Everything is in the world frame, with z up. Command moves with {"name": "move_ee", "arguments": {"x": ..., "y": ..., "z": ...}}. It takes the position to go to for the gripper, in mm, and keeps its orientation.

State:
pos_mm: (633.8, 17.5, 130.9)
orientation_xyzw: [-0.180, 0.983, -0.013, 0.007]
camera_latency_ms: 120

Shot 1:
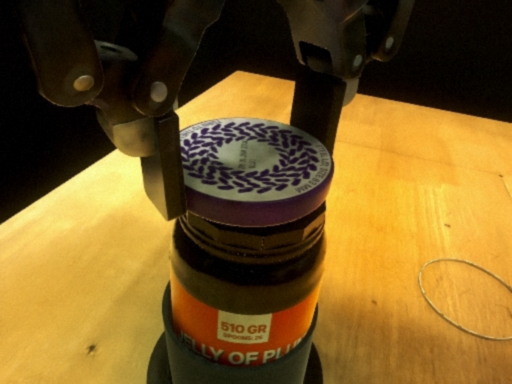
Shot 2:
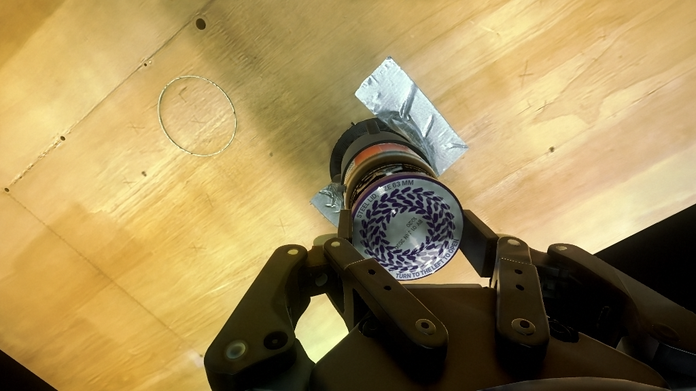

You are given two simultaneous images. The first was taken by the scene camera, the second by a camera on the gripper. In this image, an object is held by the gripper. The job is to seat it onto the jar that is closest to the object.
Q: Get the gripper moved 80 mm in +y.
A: {"name": "move_ee", "arguments": {"x": 633.8, "y": 97.5, "z": 130.9}}
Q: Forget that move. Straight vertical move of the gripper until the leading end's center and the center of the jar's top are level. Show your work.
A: Now at (633.8, 17.5, 130.9)
Move by (0.0, 0.0, -5.4)
x: 633.8 + 0.0 = 633.8
y: 17.5 + 0.0 = 17.5
z: 130.9 - 5.4 = 125.5
So: {"name": "move_ee", "arguments": {"x": 633.8, "y": 17.5, "z": 125.5}}
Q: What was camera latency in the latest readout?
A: 120 ms
